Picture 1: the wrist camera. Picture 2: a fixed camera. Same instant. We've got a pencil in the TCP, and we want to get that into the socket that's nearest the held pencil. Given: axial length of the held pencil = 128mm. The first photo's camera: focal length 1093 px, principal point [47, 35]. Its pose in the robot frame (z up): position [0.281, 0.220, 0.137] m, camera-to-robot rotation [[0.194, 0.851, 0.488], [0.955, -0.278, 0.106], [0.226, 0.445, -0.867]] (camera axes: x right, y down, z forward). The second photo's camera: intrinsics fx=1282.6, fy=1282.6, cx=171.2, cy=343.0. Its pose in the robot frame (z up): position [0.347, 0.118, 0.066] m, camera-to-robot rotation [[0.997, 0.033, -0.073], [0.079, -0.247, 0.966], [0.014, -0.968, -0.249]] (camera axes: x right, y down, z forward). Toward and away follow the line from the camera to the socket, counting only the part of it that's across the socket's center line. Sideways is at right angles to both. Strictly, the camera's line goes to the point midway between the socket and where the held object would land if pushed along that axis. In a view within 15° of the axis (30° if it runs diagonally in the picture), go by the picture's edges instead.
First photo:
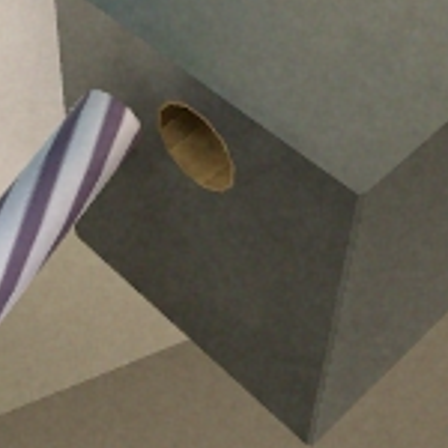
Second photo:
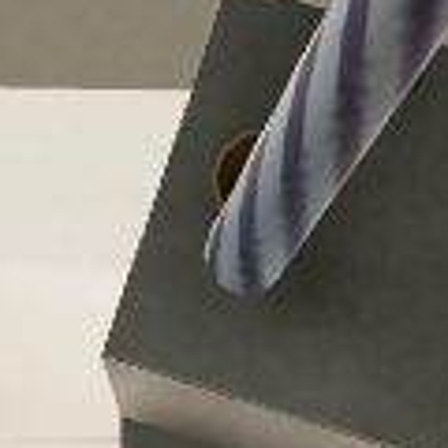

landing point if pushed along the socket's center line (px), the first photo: [132, 99]
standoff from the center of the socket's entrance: 3 mm
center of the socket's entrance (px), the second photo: [268, 180]

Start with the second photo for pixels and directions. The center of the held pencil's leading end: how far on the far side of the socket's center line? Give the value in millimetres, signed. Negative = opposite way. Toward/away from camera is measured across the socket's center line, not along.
-9

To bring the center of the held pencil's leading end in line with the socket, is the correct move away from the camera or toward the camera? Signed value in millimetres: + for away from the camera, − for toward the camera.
9

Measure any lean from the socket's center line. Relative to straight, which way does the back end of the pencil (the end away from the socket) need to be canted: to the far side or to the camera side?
Camera side

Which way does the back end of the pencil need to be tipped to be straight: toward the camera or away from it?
The back end needs to be tipped toward the camera.
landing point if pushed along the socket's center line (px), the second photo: [240, 265]
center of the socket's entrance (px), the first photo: [194, 146]
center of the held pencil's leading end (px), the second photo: [242, 258]
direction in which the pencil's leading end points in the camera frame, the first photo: [0.58, -0.68, 0.45]

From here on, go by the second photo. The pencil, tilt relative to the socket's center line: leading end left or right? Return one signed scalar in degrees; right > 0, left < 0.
-9

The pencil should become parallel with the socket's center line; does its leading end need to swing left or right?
right
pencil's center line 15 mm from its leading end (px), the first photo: [27, 222]
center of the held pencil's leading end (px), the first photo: [113, 113]
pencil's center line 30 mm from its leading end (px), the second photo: [342, 93]
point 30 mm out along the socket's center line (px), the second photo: [296, 57]
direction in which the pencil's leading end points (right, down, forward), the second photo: [-0.19, 0.34, 0.92]
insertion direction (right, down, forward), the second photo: [0.00, 0.18, 0.98]

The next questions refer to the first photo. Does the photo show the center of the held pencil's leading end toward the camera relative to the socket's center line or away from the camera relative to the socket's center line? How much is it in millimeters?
away, 5 mm

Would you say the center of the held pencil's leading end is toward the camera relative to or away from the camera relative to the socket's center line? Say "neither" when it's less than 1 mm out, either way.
away
